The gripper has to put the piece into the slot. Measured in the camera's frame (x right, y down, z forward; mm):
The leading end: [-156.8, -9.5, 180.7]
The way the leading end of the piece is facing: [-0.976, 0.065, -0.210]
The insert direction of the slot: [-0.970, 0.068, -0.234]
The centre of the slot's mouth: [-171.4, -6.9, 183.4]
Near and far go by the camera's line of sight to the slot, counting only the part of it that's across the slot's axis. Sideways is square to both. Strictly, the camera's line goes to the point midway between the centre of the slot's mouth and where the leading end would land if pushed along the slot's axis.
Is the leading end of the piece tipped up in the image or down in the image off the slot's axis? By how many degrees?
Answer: 0 deg

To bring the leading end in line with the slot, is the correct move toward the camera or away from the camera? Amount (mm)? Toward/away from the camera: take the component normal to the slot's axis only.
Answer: Away, 6.0 mm

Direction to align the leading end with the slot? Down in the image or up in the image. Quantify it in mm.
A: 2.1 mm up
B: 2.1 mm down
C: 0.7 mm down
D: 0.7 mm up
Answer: B

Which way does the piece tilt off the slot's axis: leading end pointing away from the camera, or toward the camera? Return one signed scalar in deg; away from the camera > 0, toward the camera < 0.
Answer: 1
